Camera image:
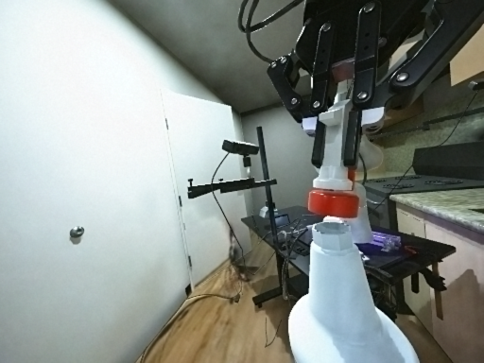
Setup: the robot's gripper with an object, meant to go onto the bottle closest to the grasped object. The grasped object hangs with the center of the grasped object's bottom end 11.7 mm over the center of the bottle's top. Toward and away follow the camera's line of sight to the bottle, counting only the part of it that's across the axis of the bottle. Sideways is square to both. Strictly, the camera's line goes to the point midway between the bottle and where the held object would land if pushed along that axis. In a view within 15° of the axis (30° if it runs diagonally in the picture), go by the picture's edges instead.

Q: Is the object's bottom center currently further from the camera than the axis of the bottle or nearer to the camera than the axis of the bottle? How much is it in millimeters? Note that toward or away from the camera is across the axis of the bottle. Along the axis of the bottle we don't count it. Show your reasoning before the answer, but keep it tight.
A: Bottom at (331, 212), bottle at (330, 227)
Gap along the axis ≈ 11.7 mm
Pushed straight on, it lands at (333, 226)
Its miss has a component of 0.6 px further from the camera
Scale that way ≈ 0.49 px/mm
Offset = 0.6 / 0.49 = 1.2 mm
Answer: 1.2 mm further
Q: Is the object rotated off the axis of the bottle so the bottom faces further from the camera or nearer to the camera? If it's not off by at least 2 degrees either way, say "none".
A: Nearer
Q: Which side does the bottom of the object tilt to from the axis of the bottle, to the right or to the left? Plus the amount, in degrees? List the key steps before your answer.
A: Bottom at (331, 212)
50 mm back along its center line: (336, 146)
If it were straight, that would be at (323, 146)
The difference has a component of 13.4 px to the right
At about 1.54 px/mm, that's 13.4 / 1.54 = 8.7 mm
Its upper end leans asin(8.7 / 50) = 10° that way, so its bottom points to the left
Answer: 10 degrees left
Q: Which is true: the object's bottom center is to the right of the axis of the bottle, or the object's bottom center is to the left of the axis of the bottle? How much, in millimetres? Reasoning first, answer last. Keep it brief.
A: Bottom at (331, 212), bottle at (330, 227)
Gap along the axis ≈ 11.7 mm
Pushed straight on, it lands at (333, 226)
Its miss has a component of 2.2 px to the right
Scale that way ≈ 1.49 px/mm
Offset = 2.2 / 1.49 = 1.5 mm
Answer: 1.5 mm right
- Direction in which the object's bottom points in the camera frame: [-0.06, 1.00, 0.05]
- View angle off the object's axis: 80 degrees
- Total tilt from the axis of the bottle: 12 degrees
